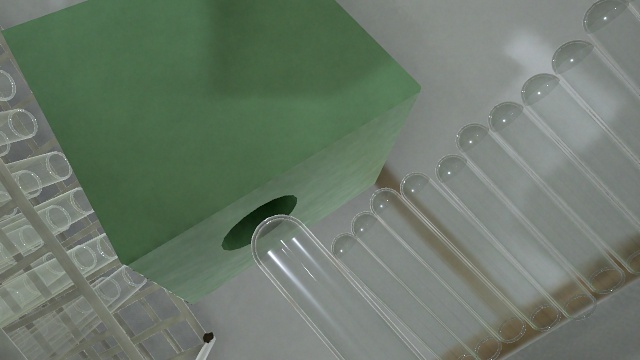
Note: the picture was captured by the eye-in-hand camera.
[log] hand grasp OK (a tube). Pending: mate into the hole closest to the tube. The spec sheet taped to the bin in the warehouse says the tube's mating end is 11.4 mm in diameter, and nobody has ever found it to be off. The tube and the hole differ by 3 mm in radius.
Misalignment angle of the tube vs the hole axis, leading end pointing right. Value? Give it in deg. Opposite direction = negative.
-7
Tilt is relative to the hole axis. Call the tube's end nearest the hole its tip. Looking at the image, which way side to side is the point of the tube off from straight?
Left
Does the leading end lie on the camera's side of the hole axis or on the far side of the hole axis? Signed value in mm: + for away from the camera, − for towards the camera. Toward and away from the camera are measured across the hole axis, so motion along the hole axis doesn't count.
-3
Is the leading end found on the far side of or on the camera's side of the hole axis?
camera's side
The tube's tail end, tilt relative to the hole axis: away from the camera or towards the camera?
away
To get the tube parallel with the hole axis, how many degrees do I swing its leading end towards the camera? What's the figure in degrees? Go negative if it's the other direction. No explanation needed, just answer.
-7
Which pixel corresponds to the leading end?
(261,222)
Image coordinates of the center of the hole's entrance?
(261,223)
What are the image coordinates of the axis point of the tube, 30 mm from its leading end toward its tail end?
(371,347)
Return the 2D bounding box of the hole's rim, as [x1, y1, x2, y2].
[222, 195, 296, 250]
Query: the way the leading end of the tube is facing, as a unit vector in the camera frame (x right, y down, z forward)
[-0.68, -0.72, 0.18]
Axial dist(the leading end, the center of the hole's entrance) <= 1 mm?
yes
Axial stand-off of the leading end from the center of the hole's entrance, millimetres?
1 mm
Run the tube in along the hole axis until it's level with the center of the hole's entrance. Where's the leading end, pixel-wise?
(259,219)
